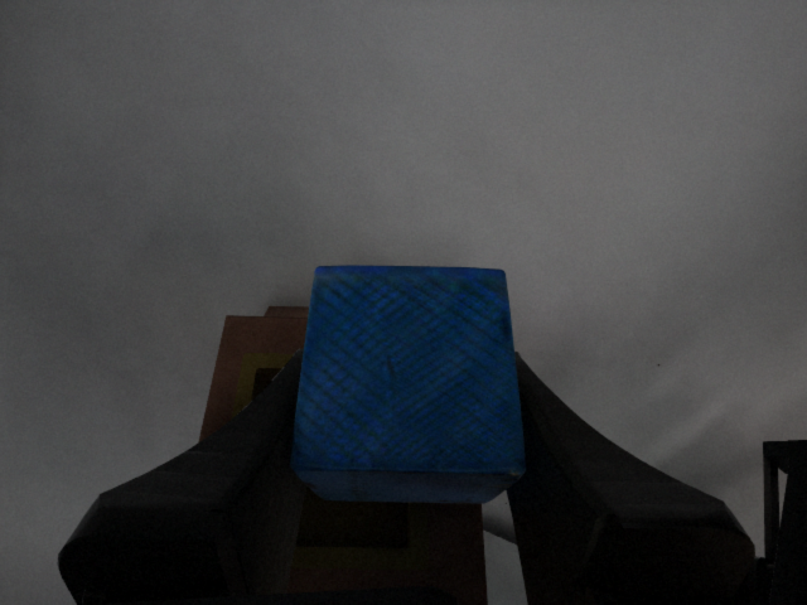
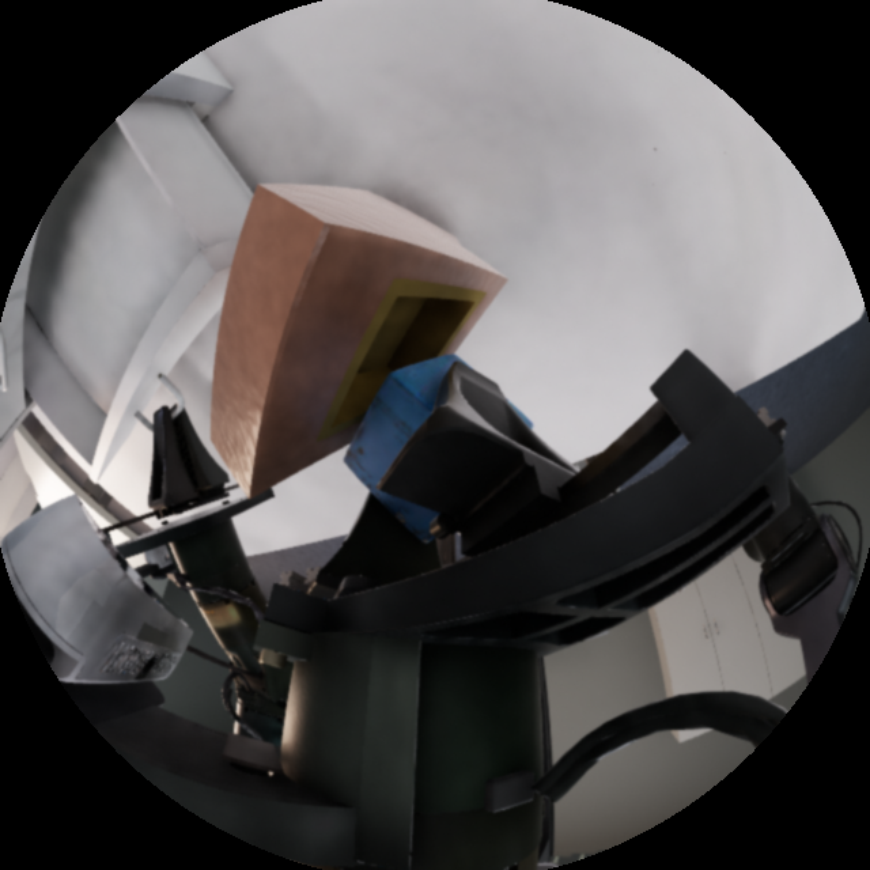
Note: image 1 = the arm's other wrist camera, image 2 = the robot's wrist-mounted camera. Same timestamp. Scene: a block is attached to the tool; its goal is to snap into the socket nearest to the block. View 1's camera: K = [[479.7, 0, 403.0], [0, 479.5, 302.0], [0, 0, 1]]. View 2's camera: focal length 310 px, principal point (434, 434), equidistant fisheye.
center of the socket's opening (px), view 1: (326, 450)
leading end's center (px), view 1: (406, 417)
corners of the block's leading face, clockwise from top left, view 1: (336, 344), (478, 346), (488, 504), (321, 501)
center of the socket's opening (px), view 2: (407, 357)
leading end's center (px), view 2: (399, 403)
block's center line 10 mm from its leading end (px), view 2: (415, 418)
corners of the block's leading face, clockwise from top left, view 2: (388, 370), (454, 351), (406, 423), (340, 461)
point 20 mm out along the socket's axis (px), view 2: (447, 393)
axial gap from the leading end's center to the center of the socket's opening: 3.4 mm
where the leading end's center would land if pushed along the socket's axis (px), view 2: (394, 398)
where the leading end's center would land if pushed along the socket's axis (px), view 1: (405, 420)
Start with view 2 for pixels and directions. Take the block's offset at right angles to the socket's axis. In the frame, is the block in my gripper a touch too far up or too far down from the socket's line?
down
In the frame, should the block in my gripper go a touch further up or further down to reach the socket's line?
up
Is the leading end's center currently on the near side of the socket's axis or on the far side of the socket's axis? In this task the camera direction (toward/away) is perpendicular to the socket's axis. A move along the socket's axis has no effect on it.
far side
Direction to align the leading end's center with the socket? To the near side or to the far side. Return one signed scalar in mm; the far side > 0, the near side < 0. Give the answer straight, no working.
-21.8
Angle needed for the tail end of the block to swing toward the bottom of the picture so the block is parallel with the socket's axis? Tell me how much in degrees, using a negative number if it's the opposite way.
1.3
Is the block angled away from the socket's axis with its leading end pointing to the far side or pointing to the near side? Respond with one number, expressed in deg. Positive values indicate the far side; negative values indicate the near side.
0.4
